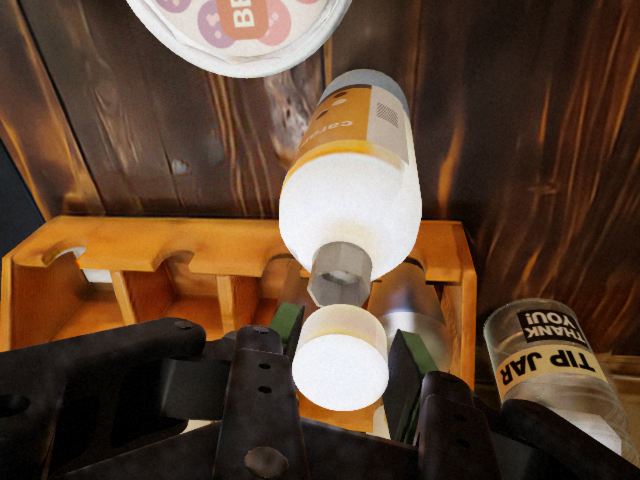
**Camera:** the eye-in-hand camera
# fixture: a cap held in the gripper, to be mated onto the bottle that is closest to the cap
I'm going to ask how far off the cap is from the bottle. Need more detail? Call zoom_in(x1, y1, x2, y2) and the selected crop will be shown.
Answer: zoom_in(240, 210, 450, 420)
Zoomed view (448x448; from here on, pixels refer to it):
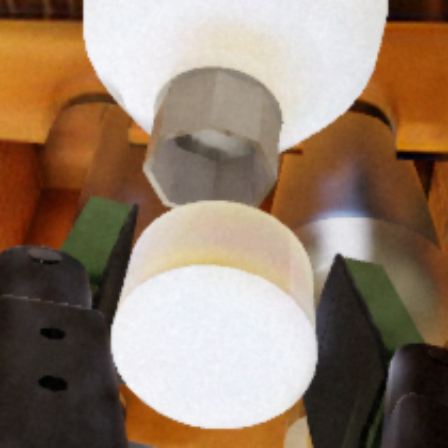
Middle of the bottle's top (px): (209, 174)
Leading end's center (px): (220, 278)
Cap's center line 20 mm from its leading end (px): (211, 357)
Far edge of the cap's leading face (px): (210, 350)
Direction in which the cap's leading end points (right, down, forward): [0.12, -0.39, 0.91]
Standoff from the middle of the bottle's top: 25.9 mm
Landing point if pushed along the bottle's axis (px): (230, 177)

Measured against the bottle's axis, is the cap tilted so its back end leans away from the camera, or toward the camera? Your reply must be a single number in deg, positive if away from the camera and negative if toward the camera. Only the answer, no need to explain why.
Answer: -13.7

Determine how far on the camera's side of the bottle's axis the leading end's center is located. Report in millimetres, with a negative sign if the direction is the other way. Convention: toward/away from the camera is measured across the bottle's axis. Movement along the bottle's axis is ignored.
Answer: -0.2
